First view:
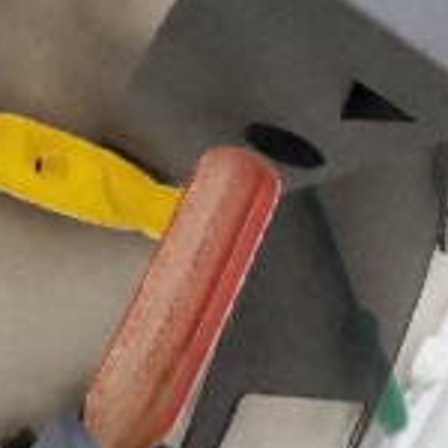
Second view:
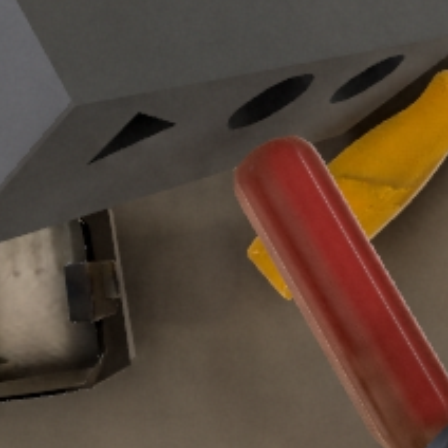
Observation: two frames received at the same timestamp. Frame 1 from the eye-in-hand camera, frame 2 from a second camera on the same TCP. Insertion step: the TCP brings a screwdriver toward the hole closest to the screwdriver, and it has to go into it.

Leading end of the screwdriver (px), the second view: x=261, y=146
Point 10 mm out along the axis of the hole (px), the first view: x=265, y=187
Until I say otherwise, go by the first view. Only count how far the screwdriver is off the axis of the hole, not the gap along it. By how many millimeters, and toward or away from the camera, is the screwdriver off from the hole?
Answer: 2.7 mm toward the camera.
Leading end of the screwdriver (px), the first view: x=249, y=155
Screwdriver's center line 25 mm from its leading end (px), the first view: x=200, y=262
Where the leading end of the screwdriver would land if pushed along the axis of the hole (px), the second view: x=246, y=120
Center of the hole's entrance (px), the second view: x=270, y=102
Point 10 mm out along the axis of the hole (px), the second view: x=296, y=147
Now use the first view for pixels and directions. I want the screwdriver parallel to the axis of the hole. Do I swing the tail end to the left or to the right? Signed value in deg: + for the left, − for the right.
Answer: +1
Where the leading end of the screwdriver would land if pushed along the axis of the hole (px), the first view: x=259, y=131
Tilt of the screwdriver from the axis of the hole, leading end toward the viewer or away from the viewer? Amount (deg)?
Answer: 0°
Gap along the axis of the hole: 5.8 mm
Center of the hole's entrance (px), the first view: x=282, y=147
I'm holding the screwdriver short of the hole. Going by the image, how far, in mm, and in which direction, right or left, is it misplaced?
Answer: 6.0 mm, left
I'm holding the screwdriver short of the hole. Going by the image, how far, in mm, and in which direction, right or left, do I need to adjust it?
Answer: 6.0 mm, right
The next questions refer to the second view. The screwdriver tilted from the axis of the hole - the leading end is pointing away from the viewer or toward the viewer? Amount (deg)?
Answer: Away, 1°
